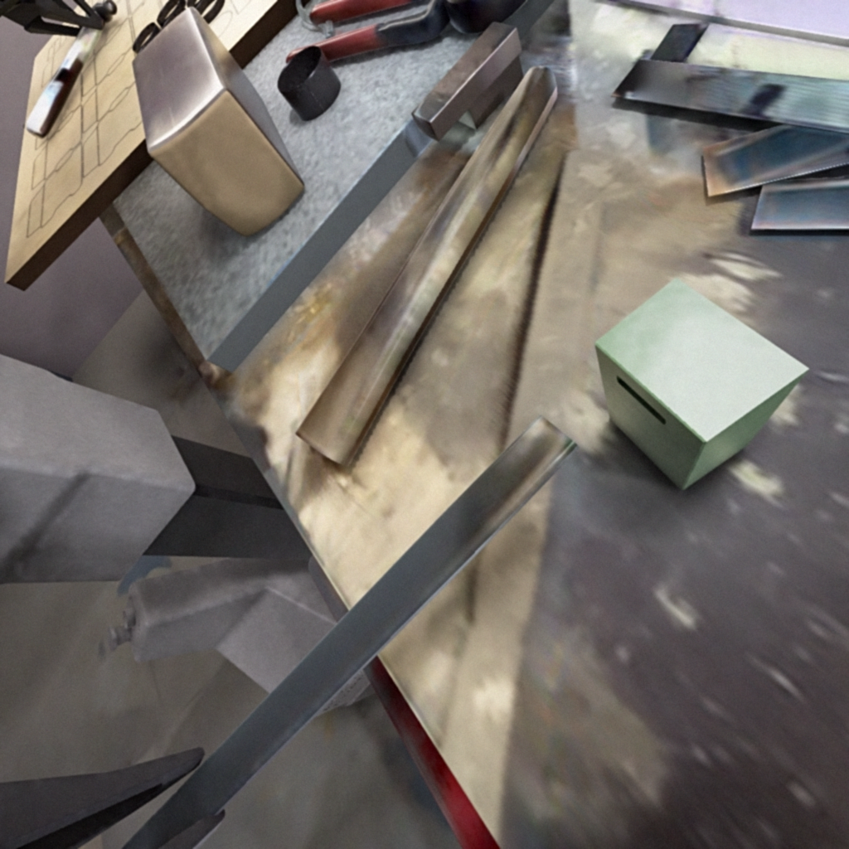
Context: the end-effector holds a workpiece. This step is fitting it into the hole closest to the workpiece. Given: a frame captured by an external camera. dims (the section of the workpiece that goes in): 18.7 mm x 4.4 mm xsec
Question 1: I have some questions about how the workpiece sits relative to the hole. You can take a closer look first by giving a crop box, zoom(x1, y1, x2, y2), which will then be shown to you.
zoom(380, 250, 720, 590)
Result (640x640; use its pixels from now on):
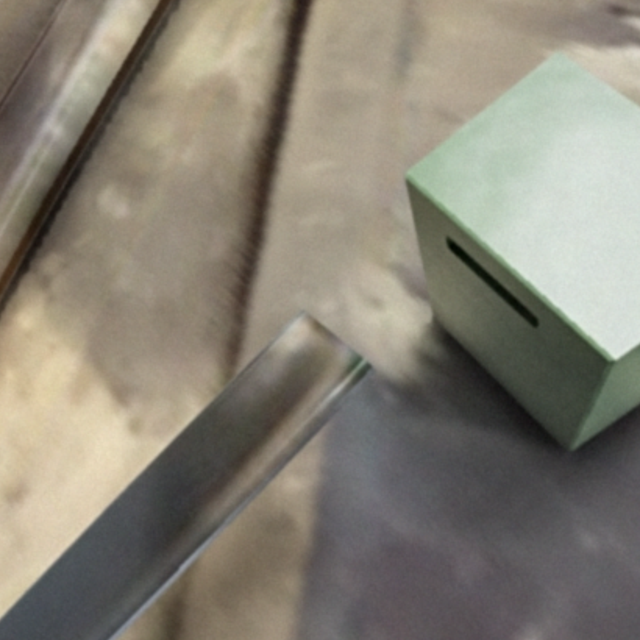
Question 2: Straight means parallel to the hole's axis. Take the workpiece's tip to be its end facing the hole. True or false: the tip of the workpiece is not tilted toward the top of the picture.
False
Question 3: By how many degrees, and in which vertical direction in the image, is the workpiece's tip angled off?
8° up
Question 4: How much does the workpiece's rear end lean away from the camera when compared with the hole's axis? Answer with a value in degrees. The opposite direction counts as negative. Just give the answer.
1
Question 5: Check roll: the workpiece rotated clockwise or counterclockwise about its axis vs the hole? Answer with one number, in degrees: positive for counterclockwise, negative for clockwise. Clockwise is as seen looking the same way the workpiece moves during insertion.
20
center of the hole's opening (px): x=490, y=281
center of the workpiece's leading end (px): x=338, y=338
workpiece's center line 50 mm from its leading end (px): x=138, y=542
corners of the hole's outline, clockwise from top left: x=445, y=233, x=539, y=319, x=537, y=331, x=447, y=247
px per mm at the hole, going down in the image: 6.4
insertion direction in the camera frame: [0.76, -0.63, -0.17]
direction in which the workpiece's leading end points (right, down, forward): [0.67, -0.73, -0.15]
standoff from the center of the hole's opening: 24.5 mm
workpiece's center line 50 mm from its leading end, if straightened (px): x=111, y=512
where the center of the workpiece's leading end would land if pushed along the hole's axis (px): x=459, y=244
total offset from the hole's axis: 7.7 mm
